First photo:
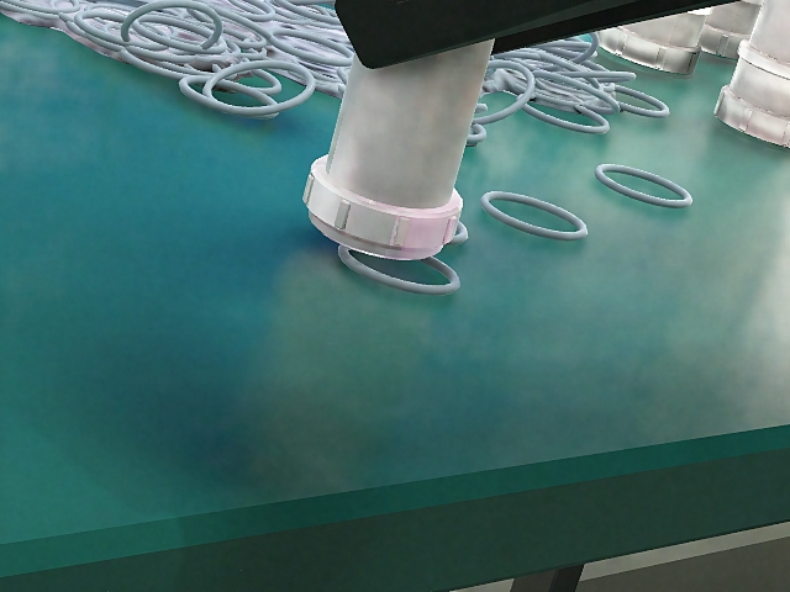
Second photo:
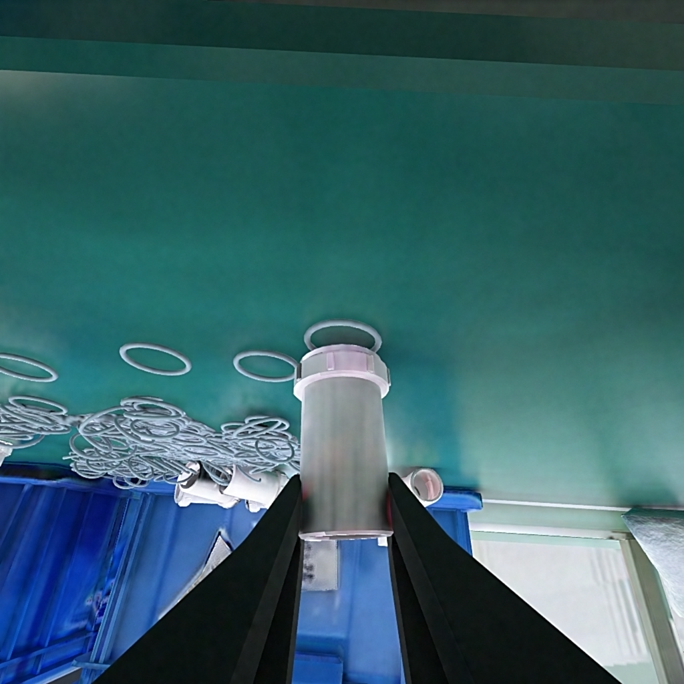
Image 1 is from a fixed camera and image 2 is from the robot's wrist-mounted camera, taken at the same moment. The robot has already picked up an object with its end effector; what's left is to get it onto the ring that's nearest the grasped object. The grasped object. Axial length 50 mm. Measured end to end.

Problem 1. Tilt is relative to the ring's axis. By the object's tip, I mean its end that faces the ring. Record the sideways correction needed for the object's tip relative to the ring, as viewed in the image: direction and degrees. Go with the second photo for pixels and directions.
Right, 5°
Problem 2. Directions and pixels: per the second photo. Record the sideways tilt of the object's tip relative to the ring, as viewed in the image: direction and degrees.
Left, 5°
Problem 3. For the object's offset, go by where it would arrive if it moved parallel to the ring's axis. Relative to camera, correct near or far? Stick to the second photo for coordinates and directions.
Near
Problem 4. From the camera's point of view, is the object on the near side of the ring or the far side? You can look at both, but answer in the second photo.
The far side.
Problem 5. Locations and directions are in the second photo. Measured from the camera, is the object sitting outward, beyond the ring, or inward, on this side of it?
Outward
